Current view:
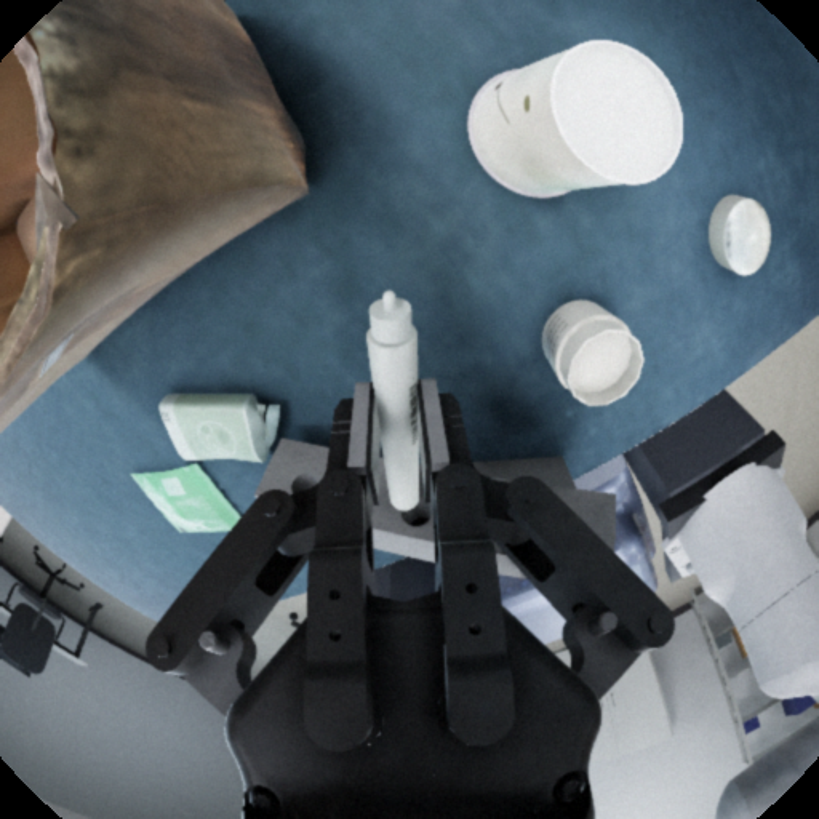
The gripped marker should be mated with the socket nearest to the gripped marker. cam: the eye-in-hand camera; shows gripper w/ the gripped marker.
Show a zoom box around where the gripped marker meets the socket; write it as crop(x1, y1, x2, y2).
crop(330, 420, 490, 580)
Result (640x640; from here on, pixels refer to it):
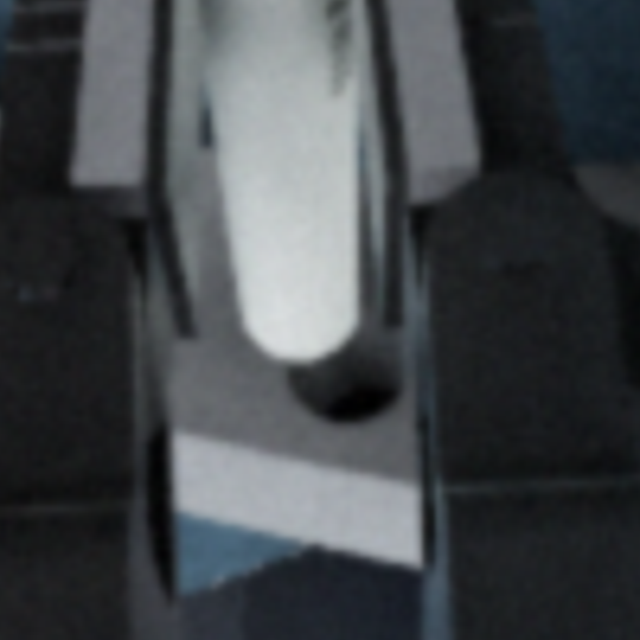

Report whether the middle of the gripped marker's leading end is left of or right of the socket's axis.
Left

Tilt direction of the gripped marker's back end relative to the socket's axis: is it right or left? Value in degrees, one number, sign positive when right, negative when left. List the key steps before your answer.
Leading end at (300, 309)
50 mm back along its center line: (282, 88)
If it were straight, that would be at (231, 114)
The difference has a component of 56.4 px right
At about 9.88 px/mm, that's 56.4 / 9.88 = 5.7 mm
Its back end leans asin(5.7 / 50) = 7° that way, so its leading end points left
Answer: 7

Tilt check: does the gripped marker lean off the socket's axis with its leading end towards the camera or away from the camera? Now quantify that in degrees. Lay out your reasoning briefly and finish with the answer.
Leading end at (300, 309)
50 mm back along its center line: (282, 88)
If it were straight, that would be at (231, 114)
The difference has a component of 10.7 px away from the camera
At about 8.3 px/mm, that's 10.7 / 8.3 = 1.3 mm
Its back end leans asin(1.3 / 50) = 1° that way, so its leading end points towards the camera
Answer: Towards, 1 degree

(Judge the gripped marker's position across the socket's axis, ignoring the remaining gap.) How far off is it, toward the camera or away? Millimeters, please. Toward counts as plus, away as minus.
-5.5 mm

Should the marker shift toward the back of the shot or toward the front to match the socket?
Toward the front
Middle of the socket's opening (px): (348, 364)
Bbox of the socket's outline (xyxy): [286, 307, 410, 423]
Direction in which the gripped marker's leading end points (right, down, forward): [0.03, 0.65, 0.76]
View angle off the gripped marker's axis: 27 degrees
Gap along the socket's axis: 9.7 mm
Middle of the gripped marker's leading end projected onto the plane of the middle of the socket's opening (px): (310, 337)
